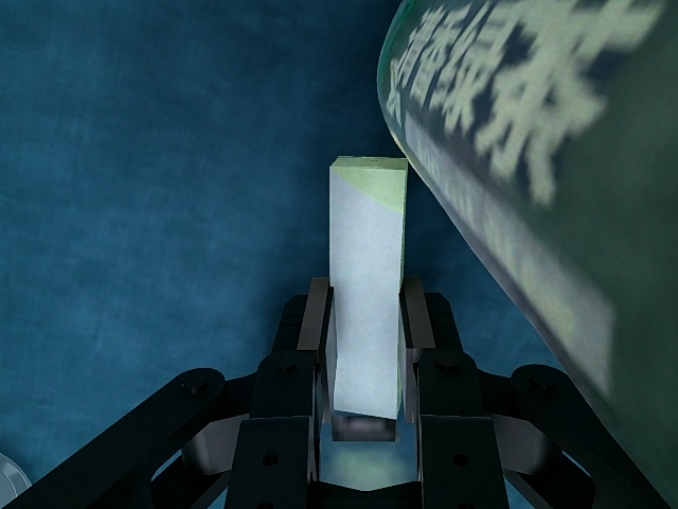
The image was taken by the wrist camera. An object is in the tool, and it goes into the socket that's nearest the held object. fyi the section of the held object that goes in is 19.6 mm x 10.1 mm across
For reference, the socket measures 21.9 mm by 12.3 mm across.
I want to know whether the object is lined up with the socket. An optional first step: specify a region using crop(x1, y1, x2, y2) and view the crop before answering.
crop(230, 150, 580, 500)
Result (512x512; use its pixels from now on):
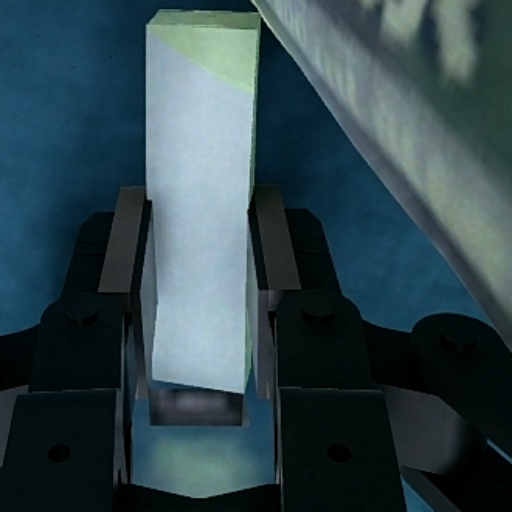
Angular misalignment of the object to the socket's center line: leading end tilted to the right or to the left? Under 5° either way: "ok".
ok
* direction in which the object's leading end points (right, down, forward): [0.01, 0.93, 0.36]
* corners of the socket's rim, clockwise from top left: (148, 388), (244, 388), (249, 426), (147, 426)
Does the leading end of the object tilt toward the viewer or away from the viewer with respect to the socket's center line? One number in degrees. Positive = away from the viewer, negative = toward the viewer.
0
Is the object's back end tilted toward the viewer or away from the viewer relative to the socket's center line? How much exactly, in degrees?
0°
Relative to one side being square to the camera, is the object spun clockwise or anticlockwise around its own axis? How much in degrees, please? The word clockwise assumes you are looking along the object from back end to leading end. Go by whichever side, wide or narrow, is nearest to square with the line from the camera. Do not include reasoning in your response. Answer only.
clockwise, 13°
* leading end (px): (202, 374)
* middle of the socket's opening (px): (197, 406)
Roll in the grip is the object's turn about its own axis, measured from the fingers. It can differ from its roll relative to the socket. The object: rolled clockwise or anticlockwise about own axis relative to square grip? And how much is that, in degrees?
clockwise, 13°
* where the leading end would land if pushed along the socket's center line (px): (201, 422)
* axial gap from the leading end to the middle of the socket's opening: 12.7 mm
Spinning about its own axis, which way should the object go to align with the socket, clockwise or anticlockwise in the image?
It should go anticlockwise.
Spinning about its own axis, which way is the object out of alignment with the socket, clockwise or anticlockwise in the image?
It's out clockwise.
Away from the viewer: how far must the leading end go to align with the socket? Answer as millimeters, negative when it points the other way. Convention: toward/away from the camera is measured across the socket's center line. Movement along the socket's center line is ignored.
5.1
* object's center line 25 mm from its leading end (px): (203, 269)
